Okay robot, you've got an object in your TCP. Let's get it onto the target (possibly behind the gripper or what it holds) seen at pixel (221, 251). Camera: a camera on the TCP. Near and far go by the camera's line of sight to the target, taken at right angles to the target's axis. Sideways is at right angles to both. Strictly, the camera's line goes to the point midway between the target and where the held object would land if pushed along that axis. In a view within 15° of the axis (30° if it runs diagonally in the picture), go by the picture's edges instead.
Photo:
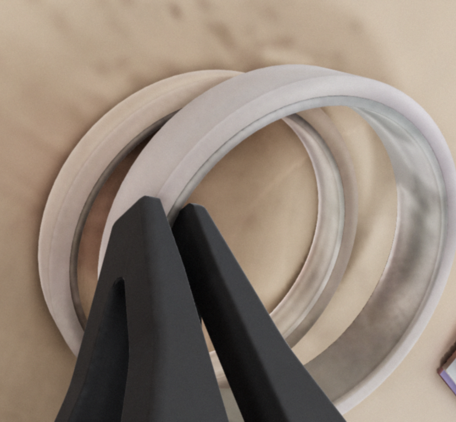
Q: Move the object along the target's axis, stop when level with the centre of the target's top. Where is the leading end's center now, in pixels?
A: (264, 243)
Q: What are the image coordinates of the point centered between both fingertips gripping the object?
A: (158, 212)
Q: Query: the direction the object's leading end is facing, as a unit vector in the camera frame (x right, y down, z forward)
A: [-0.45, -0.33, 0.83]
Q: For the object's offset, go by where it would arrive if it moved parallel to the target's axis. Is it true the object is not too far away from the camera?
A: No
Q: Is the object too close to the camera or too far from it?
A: Too far
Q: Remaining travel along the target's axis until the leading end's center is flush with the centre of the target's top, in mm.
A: 4.4 mm
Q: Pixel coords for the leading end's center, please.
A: (274, 250)
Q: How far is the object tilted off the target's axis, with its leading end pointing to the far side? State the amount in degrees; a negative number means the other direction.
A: +1
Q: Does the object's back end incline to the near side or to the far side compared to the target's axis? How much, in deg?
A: Near side, 1°
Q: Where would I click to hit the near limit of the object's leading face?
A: (143, 147)
